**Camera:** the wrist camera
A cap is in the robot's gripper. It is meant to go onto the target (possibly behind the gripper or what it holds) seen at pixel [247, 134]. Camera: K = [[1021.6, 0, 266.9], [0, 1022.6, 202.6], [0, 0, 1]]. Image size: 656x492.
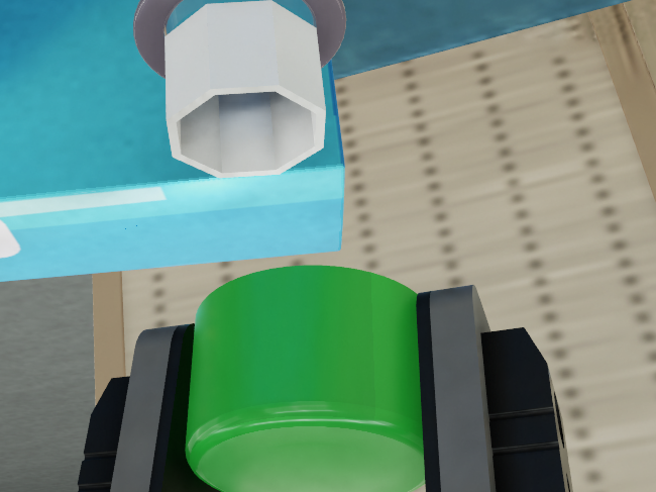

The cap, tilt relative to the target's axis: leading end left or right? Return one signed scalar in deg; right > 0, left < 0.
5
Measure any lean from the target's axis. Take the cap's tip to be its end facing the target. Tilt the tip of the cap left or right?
Left
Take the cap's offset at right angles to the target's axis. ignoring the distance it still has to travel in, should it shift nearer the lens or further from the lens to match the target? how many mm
further from the lens, 6 mm
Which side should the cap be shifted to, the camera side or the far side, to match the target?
The far side, 6 mm.
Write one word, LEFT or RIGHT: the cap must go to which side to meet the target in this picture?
LEFT
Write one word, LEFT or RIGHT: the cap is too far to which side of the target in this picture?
RIGHT
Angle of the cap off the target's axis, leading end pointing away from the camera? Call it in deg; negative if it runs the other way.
4
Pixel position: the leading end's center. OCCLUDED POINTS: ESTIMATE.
(313, 327)
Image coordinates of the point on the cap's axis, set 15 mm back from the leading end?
(313, 438)
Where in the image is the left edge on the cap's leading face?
(195, 327)
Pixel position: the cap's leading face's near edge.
(312, 265)
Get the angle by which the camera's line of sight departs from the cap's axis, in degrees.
62°
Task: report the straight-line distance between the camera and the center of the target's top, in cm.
15.5 cm
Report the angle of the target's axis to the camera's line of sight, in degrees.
55°
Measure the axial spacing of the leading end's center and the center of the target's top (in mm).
35 mm
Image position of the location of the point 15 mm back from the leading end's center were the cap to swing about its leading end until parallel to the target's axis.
(324, 441)
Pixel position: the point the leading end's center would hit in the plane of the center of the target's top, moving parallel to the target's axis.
(292, 109)
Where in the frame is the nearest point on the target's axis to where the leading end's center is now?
(261, 348)
